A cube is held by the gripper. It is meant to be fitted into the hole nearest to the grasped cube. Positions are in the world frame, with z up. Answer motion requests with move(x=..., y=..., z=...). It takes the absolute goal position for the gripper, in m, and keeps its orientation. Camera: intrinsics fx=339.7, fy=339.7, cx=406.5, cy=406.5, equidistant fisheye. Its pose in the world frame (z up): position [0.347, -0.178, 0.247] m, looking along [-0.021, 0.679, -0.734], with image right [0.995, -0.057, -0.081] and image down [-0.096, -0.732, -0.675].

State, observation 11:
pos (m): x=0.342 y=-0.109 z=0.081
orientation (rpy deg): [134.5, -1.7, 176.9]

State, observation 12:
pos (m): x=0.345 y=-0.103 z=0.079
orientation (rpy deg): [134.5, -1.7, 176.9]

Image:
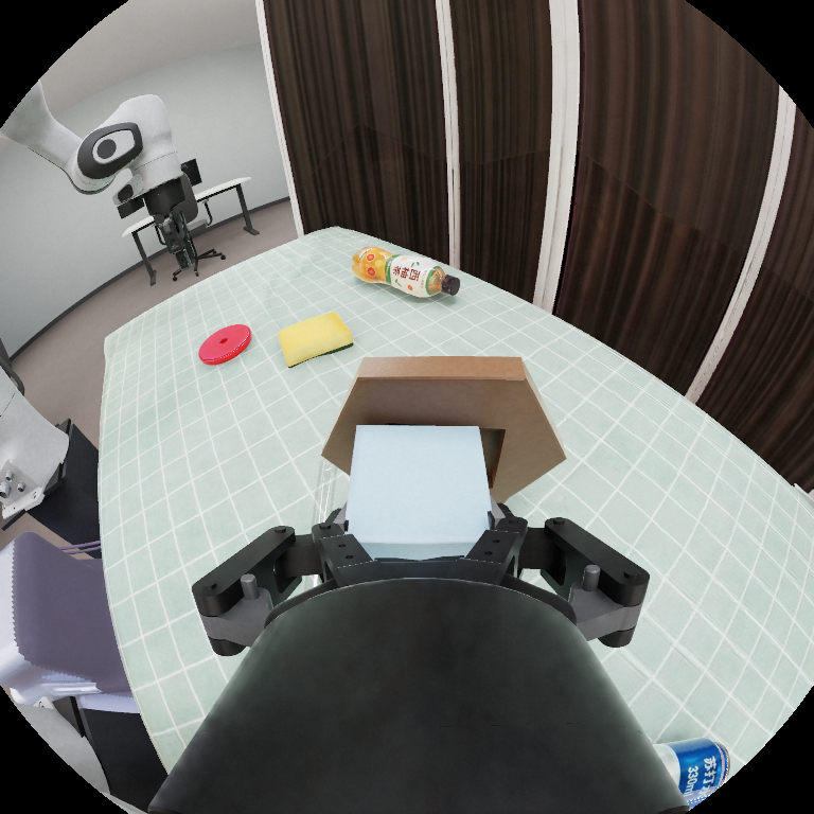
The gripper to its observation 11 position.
move(x=0.342, y=-0.109, z=0.081)

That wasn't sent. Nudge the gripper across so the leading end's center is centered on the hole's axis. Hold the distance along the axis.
move(x=0.360, y=-0.105, z=0.075)
